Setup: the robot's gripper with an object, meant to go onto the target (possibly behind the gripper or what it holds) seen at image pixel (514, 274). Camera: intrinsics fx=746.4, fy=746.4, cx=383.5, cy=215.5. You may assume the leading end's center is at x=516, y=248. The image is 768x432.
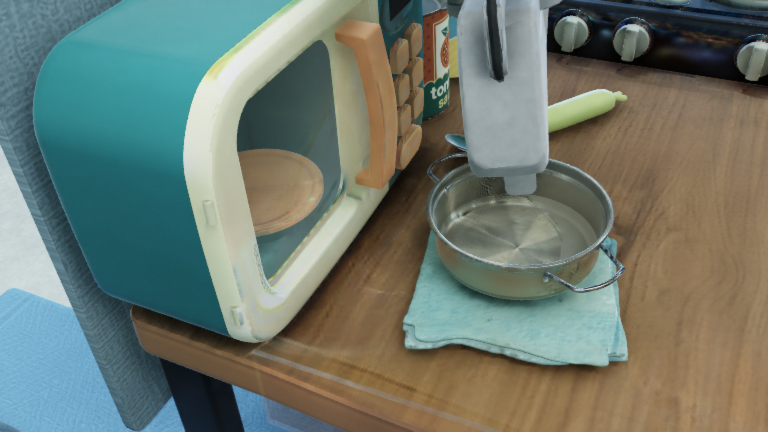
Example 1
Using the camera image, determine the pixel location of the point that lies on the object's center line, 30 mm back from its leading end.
x=518, y=206
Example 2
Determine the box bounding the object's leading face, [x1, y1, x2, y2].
[440, 202, 594, 301]
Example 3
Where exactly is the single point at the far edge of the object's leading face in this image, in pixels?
x=520, y=202
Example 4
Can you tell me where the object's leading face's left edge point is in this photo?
x=441, y=242
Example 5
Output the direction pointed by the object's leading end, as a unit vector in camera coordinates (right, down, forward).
[0.07, 0.78, 0.62]
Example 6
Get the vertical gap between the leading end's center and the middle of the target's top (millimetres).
5 mm
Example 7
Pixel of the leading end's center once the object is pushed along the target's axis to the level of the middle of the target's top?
x=515, y=255
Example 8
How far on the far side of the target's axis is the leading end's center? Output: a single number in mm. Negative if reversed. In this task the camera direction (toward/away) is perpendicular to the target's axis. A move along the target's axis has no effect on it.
16
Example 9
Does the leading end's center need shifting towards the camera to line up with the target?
yes
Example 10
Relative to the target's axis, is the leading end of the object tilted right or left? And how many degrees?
right, 1 degree
